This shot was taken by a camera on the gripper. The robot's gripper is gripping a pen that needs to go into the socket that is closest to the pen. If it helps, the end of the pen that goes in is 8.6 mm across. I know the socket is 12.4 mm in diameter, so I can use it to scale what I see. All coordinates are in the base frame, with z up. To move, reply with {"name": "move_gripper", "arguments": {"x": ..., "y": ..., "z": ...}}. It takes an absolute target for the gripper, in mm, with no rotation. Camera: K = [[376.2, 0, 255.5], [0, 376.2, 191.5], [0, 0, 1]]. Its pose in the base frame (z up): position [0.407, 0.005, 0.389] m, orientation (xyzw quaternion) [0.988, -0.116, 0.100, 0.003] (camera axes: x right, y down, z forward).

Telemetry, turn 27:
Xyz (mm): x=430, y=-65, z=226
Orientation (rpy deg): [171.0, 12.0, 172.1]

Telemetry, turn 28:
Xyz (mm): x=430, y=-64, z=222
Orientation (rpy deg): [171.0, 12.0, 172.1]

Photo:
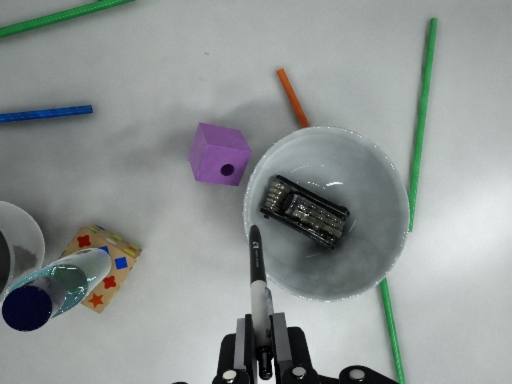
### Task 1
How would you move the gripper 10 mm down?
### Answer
{"name": "move_gripper", "arguments": {"x": 430, "y": -64, "z": 212}}
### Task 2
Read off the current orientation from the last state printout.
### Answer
[171.0, 12.0, 172.1]
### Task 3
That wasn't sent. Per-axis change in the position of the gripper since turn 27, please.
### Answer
x=0, y=1, z=-4
